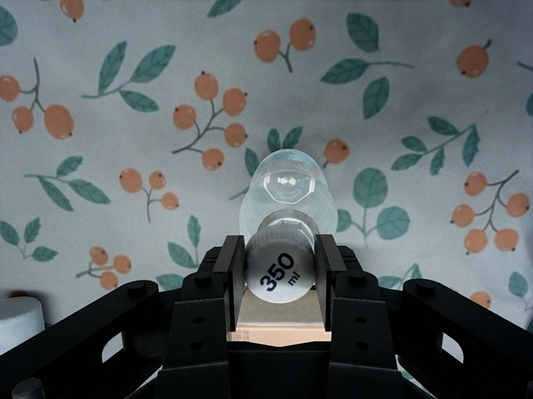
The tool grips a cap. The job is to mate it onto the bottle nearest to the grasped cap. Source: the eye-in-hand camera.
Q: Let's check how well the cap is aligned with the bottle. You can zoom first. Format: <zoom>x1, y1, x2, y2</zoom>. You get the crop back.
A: <zoom>220, 170, 340, 290</zoom>
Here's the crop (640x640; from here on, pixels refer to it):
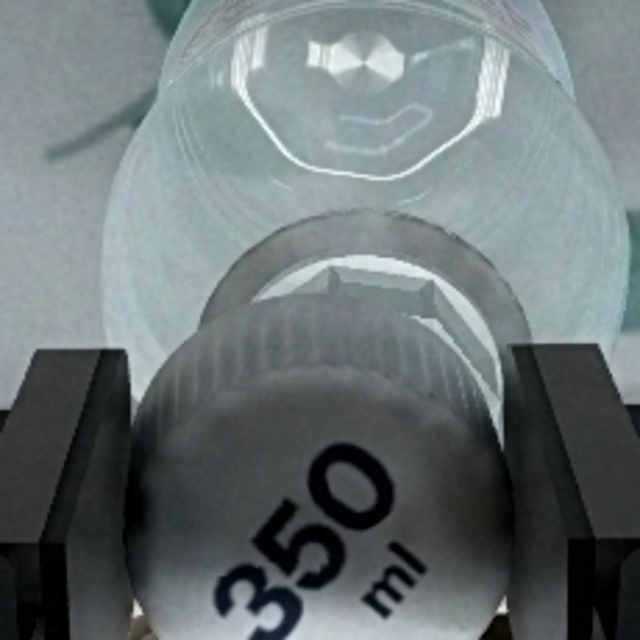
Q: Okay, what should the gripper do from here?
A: Tilt the cap's back end 5 deg to the left and 4 deg nearer to the camera, pivoting on its leading end. Shift the cap 0.004 m to the right and 0.003 m further from the camera. Then push it straight on.
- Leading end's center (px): (312, 459)
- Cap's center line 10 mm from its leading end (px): (319, 521)
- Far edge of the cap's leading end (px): (306, 619)
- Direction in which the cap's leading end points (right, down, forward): [-0.02, -0.32, 0.95]
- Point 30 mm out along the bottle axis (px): (361, 590)
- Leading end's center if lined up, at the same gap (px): (362, 495)
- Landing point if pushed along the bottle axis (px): (316, 400)
